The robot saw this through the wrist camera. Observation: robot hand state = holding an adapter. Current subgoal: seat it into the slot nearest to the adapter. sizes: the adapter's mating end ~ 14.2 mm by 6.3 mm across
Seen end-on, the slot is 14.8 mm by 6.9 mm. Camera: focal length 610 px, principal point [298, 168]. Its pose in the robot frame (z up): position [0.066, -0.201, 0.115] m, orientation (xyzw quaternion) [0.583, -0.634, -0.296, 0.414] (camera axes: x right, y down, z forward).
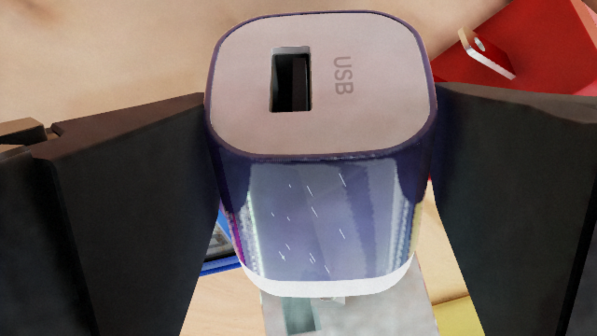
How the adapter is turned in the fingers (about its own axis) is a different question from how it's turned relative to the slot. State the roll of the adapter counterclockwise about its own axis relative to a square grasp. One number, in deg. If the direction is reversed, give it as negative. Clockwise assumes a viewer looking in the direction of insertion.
0
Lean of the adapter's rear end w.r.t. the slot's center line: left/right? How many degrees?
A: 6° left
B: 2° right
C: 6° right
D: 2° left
A
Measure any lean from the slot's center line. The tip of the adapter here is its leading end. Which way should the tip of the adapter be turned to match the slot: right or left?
Left
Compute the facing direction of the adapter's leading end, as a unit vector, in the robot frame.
[-0.98, -0.04, 0.20]
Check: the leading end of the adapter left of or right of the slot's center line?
right
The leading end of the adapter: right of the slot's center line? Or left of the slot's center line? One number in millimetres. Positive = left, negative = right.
-5.3
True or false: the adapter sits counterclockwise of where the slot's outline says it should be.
False.
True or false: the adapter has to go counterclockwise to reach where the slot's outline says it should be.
True.
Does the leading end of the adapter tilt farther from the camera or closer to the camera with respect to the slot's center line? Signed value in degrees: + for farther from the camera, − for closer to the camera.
-10
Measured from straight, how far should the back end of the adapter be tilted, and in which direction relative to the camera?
10°, toward the camera
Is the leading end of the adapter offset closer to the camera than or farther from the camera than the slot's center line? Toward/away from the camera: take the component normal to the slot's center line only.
farther
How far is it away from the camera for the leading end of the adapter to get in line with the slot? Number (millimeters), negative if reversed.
-3.5
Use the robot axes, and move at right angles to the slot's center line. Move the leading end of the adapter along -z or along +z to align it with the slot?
+z
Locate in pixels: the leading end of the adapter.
[327, 275]
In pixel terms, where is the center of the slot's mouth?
[297, 296]
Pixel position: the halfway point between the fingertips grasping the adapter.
[320, 103]
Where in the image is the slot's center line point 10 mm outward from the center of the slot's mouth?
[298, 279]
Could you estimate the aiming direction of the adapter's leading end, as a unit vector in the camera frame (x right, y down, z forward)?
[0.06, 0.65, 0.76]
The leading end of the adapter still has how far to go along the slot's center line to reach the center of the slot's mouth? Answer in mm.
4.2 mm
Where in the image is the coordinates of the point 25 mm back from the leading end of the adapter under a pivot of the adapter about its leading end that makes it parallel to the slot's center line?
[337, 222]
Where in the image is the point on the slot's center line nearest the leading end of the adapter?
[297, 289]
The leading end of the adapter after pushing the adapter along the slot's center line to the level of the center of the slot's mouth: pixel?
[325, 283]
